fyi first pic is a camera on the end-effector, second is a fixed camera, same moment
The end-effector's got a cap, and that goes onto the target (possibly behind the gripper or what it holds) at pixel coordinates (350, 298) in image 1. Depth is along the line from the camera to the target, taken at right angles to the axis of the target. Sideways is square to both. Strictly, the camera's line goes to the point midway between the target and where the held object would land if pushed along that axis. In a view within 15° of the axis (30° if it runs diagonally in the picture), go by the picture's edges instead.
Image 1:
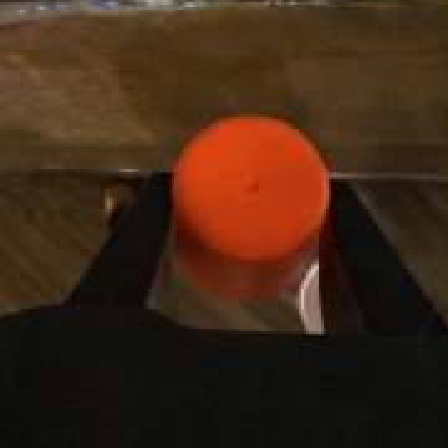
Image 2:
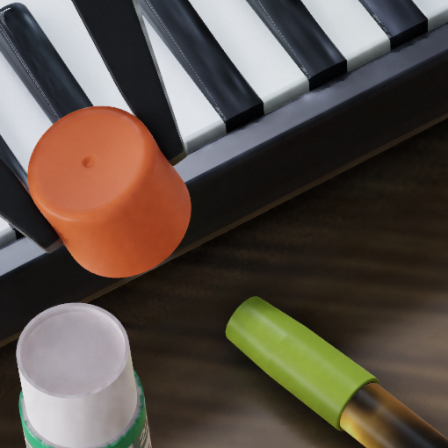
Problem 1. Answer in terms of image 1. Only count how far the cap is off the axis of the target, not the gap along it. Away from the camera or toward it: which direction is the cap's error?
Away from the camera.
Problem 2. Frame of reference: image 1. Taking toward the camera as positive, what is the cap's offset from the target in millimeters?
-8.1 mm
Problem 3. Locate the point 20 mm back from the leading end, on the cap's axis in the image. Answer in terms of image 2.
(93,170)
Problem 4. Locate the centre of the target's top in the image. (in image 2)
(72,350)
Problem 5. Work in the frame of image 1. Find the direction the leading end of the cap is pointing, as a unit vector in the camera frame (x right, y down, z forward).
[-0.05, 0.46, 0.89]
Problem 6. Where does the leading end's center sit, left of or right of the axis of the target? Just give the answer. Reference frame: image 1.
Left
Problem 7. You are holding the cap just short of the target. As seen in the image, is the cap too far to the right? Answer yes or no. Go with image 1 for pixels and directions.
No
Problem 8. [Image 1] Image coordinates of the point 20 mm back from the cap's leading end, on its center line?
(250,191)
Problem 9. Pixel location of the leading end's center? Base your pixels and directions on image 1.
(244,231)
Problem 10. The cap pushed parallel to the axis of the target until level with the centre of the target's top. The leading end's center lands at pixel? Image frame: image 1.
(280,292)
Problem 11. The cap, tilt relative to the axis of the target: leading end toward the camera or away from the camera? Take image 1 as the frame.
Away
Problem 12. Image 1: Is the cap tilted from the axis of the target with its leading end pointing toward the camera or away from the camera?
Away
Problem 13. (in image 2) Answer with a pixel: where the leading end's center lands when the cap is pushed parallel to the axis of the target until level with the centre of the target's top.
(142,323)
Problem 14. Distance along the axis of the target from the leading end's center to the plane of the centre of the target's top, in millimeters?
37.1 mm
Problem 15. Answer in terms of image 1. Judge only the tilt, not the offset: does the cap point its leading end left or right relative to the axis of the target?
Left
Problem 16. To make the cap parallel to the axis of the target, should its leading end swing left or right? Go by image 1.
Right
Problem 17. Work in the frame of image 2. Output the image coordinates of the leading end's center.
(127,218)
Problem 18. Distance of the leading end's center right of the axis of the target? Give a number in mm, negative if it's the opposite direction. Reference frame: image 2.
14.8
